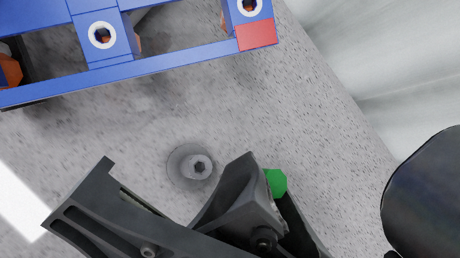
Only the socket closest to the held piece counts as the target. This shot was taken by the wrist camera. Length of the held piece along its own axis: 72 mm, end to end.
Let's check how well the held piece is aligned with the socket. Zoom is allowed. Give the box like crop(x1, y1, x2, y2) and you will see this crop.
crop(160, 130, 260, 230)
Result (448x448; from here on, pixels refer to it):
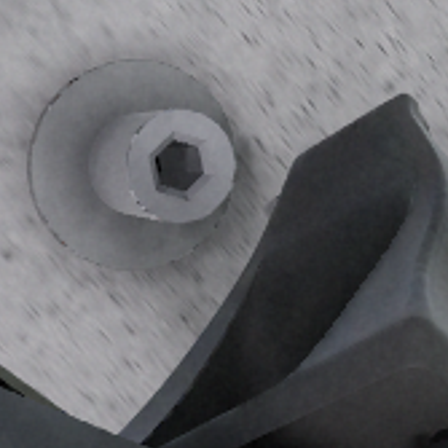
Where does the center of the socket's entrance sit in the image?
(181, 166)
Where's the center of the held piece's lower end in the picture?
(271, 210)
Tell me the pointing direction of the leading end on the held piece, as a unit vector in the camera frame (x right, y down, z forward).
[-0.45, 0.11, 0.89]
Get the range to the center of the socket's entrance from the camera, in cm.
23.5 cm
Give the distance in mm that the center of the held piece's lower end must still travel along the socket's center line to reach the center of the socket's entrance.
26 mm
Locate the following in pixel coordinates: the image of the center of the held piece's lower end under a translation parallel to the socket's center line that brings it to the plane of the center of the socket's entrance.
(224, 204)
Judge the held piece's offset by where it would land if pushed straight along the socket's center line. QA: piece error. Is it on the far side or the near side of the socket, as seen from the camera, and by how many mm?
Far side, 10 mm
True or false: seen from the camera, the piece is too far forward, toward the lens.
False
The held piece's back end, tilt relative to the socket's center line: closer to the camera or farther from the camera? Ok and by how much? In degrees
Unclear from this view: somewhere between 26.0° closer and 35.0° farther. I'd look again from closer, or from another side.
